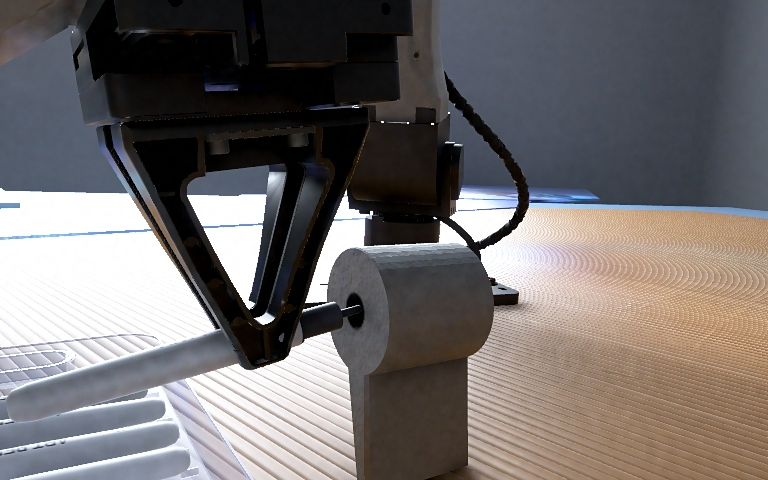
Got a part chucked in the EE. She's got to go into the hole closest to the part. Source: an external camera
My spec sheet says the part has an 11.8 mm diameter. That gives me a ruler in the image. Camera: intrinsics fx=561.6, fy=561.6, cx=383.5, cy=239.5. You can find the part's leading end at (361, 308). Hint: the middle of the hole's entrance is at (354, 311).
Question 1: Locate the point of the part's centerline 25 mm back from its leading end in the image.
(293, 327)
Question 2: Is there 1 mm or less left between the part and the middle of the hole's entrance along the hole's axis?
Yes
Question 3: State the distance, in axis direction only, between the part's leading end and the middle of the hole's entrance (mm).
0.6
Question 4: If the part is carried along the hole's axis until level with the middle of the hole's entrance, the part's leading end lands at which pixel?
(362, 308)
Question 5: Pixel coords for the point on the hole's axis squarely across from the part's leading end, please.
(353, 311)
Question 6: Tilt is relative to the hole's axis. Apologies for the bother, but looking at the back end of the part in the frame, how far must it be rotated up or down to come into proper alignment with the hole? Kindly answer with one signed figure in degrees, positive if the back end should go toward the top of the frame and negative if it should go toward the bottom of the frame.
+8°
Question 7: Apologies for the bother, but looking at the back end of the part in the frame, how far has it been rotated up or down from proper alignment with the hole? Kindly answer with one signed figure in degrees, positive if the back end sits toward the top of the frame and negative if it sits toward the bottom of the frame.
-8°
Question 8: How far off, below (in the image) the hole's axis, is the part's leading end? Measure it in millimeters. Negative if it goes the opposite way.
-0.7
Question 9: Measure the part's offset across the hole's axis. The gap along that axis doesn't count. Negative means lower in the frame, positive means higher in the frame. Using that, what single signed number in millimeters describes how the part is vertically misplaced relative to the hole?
+0.7 mm
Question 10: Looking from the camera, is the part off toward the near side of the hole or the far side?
Near side
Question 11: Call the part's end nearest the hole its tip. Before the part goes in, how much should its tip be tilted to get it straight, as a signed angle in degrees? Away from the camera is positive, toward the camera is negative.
+3°
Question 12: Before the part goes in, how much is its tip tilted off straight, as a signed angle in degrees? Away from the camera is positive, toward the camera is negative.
-3°
